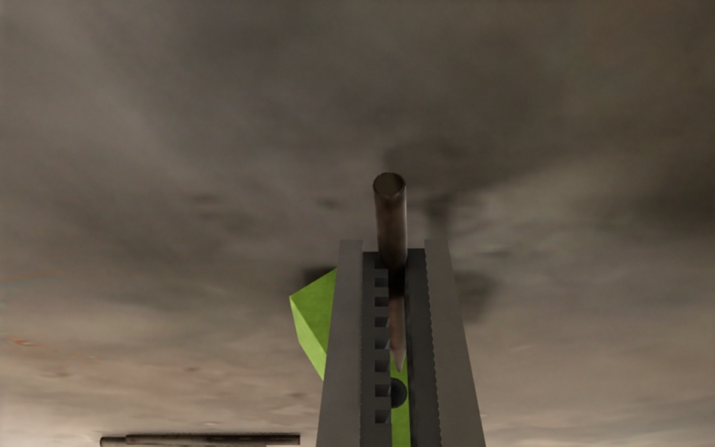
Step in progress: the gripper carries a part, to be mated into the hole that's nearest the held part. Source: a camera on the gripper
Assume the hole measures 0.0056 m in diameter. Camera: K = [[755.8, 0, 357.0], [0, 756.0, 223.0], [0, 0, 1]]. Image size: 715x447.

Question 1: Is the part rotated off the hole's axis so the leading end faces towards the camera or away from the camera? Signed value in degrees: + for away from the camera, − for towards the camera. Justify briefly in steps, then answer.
If it were straight, the part would be seen about 17° from end-on
It's seen about 22° from end-on
Its back end leans 22 - 17 = 5° away from the camera, so its leading end points towards the camera
=> -5
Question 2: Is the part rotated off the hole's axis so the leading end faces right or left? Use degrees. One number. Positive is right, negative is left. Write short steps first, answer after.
Leading end at (399, 370)
50 mm back along its center line: (392, 243)
If it were straight, that would be at (415, 272)
The difference has a component of 27.7 px left
At about 6.76 px/mm, that's 27.7 / 6.76 = 4.1 mm
Its back end leans asin(4.1 / 50) = 5° that way, so its leading end points right
=> 5
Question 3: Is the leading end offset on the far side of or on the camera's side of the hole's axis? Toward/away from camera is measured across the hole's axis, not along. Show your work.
Leading end at (399, 370), hole at (391, 392)
Gap along the axis ≈ 3.9 mm
Pushed straight in, it lands at (398, 375)
Its miss has a component of 17.8 px away from the camera
Scale that way ≈ 4.71 px/mm
Offset = 17.8 / 4.71 = 3.8 mm
=> Far side
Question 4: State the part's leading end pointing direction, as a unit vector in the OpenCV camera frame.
[0.07, 0.54, 0.84]
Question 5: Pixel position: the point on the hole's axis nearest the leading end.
(392, 387)
